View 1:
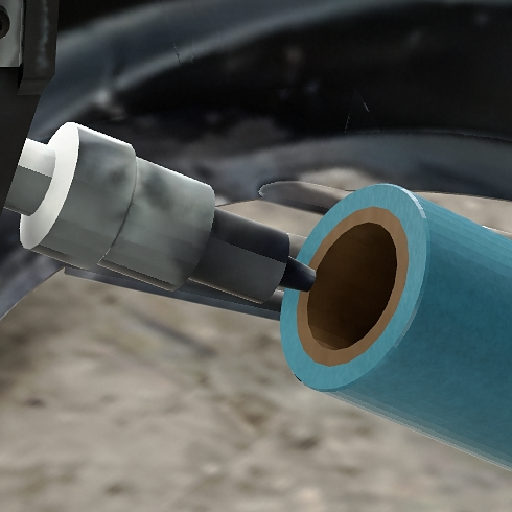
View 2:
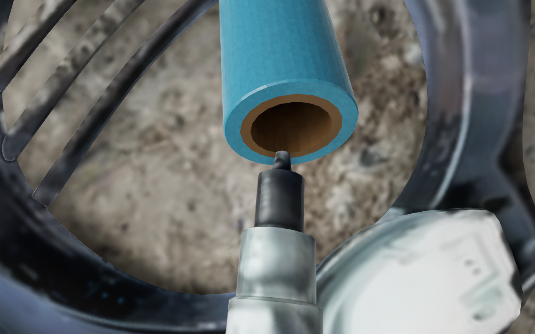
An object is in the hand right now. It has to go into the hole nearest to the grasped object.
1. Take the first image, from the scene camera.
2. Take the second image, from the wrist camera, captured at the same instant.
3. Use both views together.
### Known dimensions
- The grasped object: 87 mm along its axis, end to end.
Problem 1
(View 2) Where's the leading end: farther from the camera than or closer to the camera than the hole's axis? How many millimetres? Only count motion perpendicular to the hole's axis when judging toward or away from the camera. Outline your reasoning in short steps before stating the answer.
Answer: View 2: leading end at (282, 153), hole at (291, 129)
View 1: leading end at (310, 281), hole at (351, 285)
Let g be the gap along the axis, d the offset away from view 2's camera, and s the offset to the right in view 2
s ≈ -3.2 mm
In view 2 it looks 6.1 mm out along the axis: 0.8 g + 0.6 d + 0.01 s = 6.1
In view 1 it looks 2.1 mm across the axis (down is positive): 0.98 d + 0.2 s = 2.1
Solving: g = 5.6 mm, d = 2.8 mm
So: farther, 2.8 mm
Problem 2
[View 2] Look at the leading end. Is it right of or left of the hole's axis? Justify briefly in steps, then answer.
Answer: Leading end at (282, 153), hole at (291, 129)
Gap along the axis ≈ 5.5 mm
Pushed straight in, it lands at (280, 137)
Its miss has a component of 11.5 px left
Scale that way ≈ 3.57 px/mm
Offset = 11.5 / 3.57 = 3.2 mm
So: left
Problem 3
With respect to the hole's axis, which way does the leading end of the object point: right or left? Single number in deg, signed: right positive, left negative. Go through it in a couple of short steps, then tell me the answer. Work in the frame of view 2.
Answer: Leading end at (282, 153)
30 mm back along its center line: (277, 264)
If it were straight, that would be at (297, 260)
The difference has a component of 20.8 px left
At about 4.24 px/mm, that's 20.8 / 4.24 = 4.9 mm
Its tail end leans asin(4.9 / 30) = 9° that way, so its leading end points right
So: +9
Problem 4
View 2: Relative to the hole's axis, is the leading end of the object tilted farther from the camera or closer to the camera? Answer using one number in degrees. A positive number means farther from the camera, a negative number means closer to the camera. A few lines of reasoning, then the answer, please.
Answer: If it were straight, the object would be seen about 56° from end-on
It's seen about 62° from end-on
Its tail end leans 62 - 56 = 6° farther from the camera, so its leading end points closer to the camera
So: -6
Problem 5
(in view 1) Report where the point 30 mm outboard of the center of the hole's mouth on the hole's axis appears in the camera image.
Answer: (215, 225)
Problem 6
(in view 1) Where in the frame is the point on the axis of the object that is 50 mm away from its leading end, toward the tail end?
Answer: (47, 184)
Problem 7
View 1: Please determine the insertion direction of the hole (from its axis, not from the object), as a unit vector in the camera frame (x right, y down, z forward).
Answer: [0.76, 0.32, 0.56]
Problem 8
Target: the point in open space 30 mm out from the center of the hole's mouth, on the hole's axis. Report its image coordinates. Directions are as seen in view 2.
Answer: (307, 231)
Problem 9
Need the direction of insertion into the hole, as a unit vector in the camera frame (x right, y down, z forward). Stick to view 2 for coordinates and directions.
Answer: [-0.09, -0.85, 0.53]
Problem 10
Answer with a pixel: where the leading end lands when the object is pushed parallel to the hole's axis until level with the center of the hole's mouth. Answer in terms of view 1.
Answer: (334, 291)
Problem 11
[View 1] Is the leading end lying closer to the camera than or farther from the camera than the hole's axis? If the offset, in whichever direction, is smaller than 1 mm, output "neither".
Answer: farther
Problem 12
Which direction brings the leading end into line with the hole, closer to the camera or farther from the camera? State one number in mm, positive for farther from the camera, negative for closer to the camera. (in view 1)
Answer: -3.7
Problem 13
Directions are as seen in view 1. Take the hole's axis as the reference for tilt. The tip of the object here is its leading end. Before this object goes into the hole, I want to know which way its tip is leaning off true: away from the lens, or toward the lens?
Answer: Toward the lens
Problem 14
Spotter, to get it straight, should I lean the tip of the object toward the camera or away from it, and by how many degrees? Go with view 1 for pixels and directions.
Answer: Away from the camera, 10°
